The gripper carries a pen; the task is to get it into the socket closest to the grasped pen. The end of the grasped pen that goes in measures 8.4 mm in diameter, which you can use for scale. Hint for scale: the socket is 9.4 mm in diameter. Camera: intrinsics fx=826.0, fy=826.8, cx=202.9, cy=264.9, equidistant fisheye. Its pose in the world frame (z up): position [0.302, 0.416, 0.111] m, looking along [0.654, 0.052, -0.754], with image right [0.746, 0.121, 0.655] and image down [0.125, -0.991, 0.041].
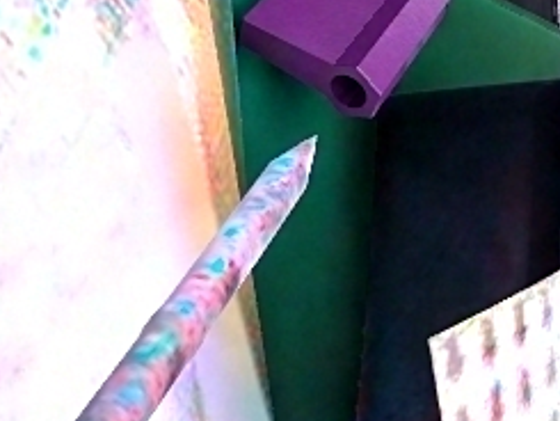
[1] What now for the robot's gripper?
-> Swing the pen's rear end 16.3° away from the camera, pivoting on its leading end. Move the pen 0.69 cm away from the camera. Then push it straight in.

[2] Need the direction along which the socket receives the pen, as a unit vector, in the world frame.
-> [0.61, 0.79, 0.00]

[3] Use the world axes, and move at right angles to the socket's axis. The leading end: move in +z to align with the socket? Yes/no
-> No

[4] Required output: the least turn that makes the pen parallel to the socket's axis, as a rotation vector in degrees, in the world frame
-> [11, -9, 8]
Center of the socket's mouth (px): [348, 91]
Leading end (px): [315, 136]
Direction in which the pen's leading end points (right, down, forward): [0.44, -0.59, 0.67]
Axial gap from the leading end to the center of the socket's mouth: 2.18 cm
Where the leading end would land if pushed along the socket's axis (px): [361, 76]
